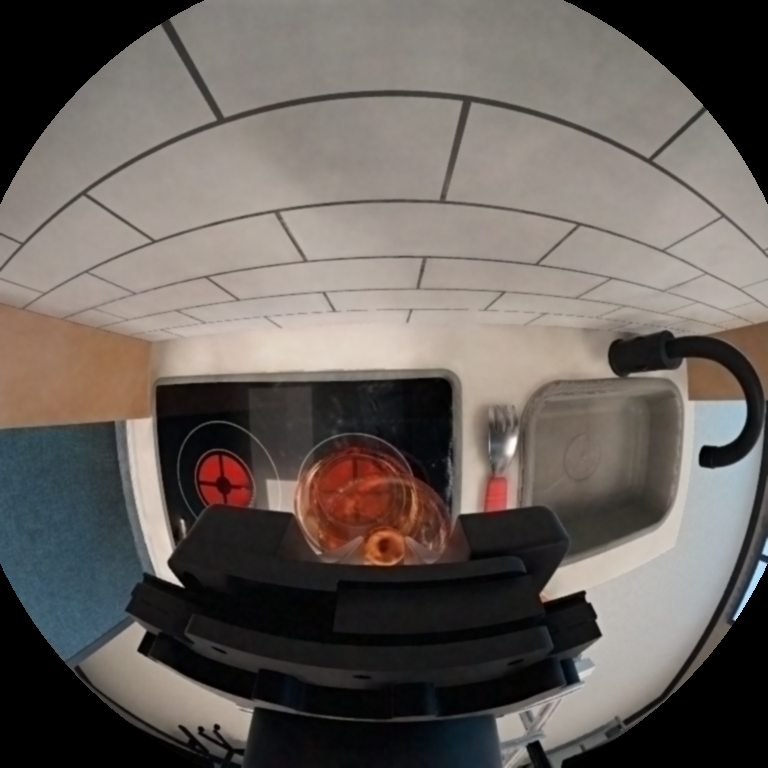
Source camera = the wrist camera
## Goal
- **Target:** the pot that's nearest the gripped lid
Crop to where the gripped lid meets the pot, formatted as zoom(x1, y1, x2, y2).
zoom(240, 340, 530, 630)
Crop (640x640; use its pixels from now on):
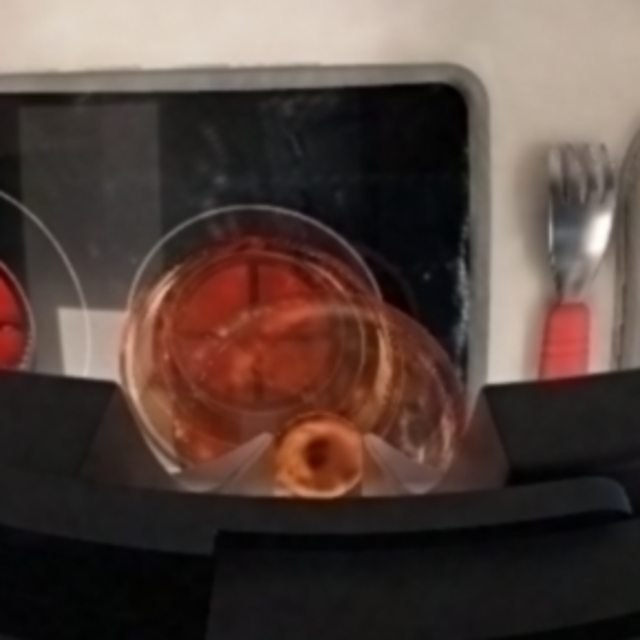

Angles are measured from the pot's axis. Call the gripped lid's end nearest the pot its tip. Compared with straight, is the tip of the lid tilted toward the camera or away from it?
The tip is tilted 11° away from the camera.

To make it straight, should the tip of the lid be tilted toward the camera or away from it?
The tip should be tilted 11° toward the camera.

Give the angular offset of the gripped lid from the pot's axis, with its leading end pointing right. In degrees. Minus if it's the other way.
2

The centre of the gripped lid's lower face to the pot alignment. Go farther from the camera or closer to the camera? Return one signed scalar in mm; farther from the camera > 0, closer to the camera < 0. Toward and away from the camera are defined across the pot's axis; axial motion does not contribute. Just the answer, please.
-8

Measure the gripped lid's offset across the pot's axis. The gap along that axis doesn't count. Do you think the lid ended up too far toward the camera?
No

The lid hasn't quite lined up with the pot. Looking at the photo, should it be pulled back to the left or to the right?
It should be pulled back to the left.

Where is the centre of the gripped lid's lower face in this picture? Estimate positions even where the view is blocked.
(319, 432)

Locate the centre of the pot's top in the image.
(259, 375)

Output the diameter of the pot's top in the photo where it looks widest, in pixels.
273

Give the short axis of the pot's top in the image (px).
245

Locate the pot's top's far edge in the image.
(247, 489)

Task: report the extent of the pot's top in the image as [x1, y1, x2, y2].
[127, 242, 396, 490]

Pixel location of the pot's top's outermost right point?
(397, 389)

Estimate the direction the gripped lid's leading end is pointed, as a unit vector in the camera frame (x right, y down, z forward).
[0.02, 0.24, 0.97]

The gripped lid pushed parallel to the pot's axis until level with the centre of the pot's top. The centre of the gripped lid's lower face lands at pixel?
(319, 404)

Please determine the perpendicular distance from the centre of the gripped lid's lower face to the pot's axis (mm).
21
